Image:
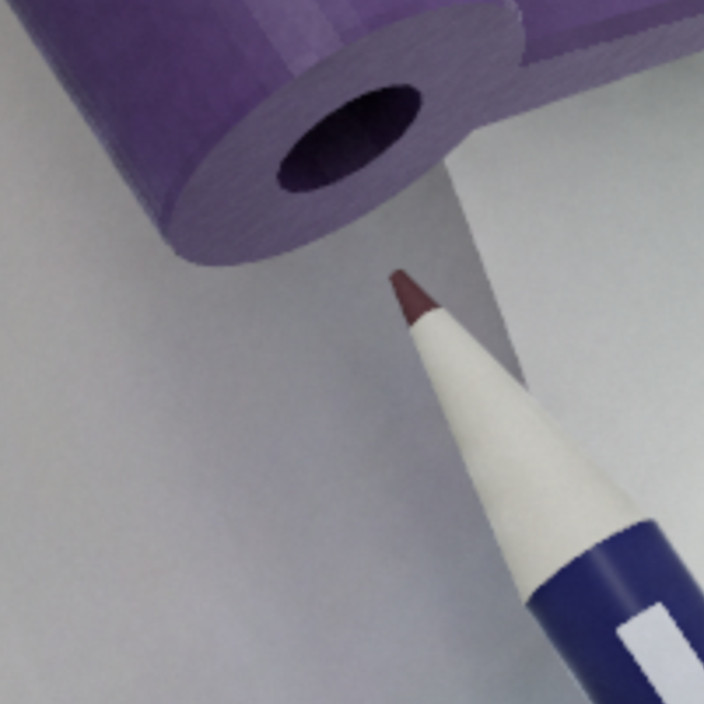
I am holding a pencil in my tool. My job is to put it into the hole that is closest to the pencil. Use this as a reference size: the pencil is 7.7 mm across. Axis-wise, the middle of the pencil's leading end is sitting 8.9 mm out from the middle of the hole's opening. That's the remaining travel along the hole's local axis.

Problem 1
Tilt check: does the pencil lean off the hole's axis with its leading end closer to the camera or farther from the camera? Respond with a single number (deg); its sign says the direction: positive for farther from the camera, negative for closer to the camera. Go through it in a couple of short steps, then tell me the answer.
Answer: If it were straight, the pencil would be seen about 71° from end-on
It's seen about 73° from end-on
Its rear end leans 73 - 71 = 2° farther from the camera, so its leading end points closer to the camera
Final answer: -2
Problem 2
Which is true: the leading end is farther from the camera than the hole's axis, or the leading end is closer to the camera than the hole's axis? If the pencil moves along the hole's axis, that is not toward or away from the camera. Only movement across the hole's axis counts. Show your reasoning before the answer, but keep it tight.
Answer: Leading end at [393, 270], hole at [350, 139]
Gap along the axis ≈ 8.9 mm
Pushed straight in, it lands at [298, 128]
Its miss has a component of 37.6 px closer to the camera
Scale that way ≈ 7.44 px/mm
Offset = 37.6 / 7.44 = 5.1 mm
Final answer: closer
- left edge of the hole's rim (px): [278, 186]
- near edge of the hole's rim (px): [332, 111]
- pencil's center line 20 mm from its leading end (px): [616, 602]
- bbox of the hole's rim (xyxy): [278, 85, 421, 192]
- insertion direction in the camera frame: [-0.55, -0.82, 0.14]
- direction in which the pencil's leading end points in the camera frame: [-0.56, -0.82, 0.10]
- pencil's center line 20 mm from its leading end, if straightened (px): [614, 600]
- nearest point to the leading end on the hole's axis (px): [443, 277]
